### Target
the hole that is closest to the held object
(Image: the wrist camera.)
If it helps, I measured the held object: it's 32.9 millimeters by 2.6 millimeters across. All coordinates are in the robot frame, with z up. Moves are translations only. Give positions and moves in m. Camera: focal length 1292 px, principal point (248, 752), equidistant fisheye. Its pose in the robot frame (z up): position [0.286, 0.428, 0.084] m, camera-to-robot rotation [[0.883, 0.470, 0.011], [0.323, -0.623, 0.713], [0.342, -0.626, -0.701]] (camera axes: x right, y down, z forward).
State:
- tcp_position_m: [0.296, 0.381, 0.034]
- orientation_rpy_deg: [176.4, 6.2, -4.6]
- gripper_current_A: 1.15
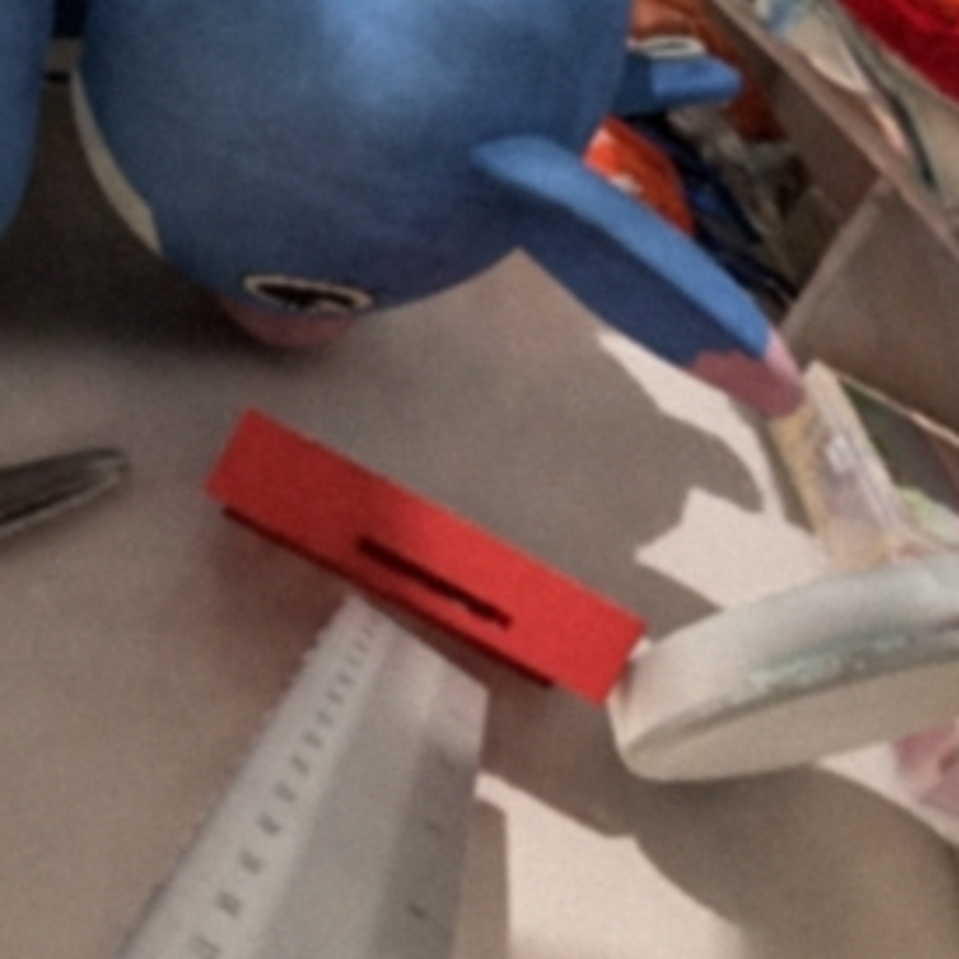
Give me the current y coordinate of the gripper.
0.381 m

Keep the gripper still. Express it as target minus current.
[0.000, 0.000, 0.000]
